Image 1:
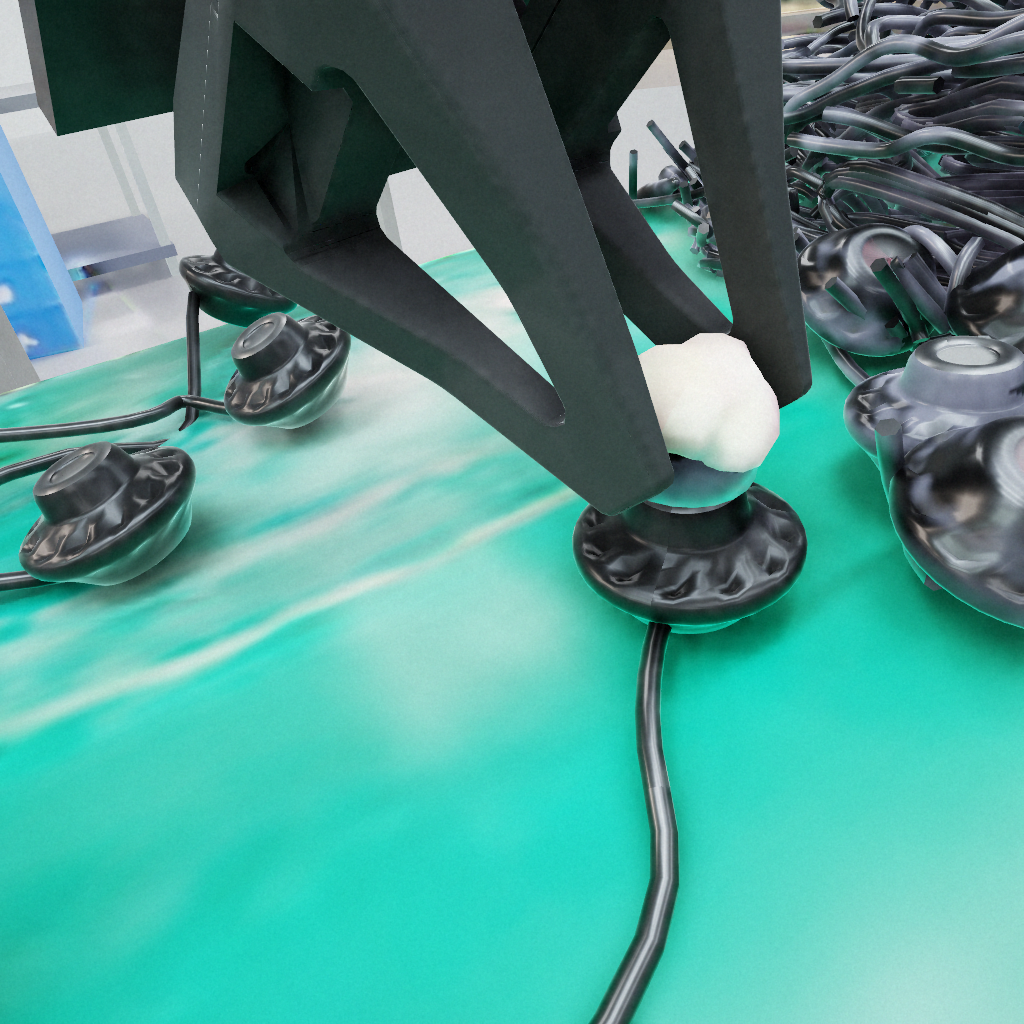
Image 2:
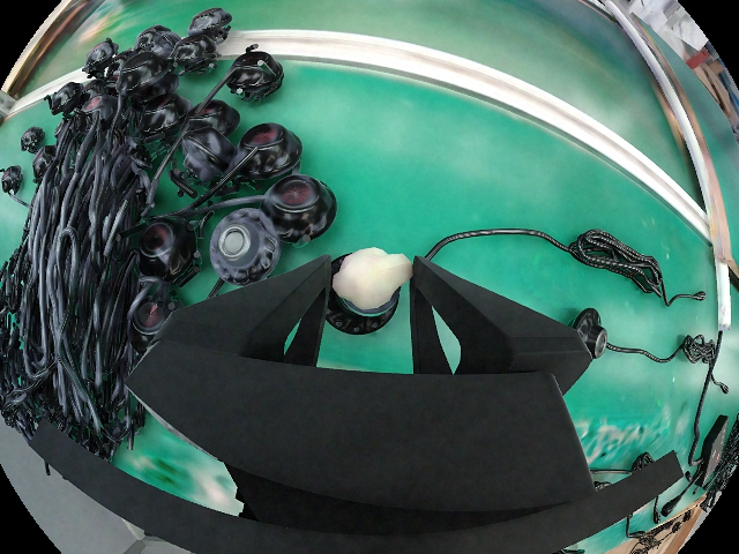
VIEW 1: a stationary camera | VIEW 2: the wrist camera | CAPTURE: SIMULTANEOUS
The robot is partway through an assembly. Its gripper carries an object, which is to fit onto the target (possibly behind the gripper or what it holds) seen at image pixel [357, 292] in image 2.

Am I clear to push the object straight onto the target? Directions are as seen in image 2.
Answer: Not yet. Swing the object's rear end 11 degrees down in the image, pivoting on its lower end. Move the object 5.1 mm left and 1.7 mm down in the image. Then push it straight on.

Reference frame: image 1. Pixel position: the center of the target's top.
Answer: x=686, y=479

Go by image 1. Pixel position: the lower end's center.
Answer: x=676, y=454

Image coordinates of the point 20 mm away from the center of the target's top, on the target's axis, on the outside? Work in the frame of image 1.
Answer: x=686, y=371

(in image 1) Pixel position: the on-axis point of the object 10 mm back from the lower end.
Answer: x=687, y=402

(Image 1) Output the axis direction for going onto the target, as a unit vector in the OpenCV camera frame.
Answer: [0.13, 0.81, 0.57]

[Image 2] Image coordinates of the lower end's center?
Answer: x=369, y=287

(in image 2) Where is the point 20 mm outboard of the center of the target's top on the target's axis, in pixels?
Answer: x=357, y=289

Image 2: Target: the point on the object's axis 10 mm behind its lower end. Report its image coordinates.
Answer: x=370, y=280

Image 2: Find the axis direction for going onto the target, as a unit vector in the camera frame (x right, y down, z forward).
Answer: [-0.04, 0.11, 0.99]

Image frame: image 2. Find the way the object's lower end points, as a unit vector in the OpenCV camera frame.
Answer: [-0.03, 0.29, 0.96]

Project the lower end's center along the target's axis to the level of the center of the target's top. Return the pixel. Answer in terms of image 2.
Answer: x=369, y=288

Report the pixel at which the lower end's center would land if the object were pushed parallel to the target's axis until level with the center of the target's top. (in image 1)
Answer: x=677, y=497

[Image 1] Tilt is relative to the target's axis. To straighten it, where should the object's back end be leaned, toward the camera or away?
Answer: It should be leaned away from the camera.
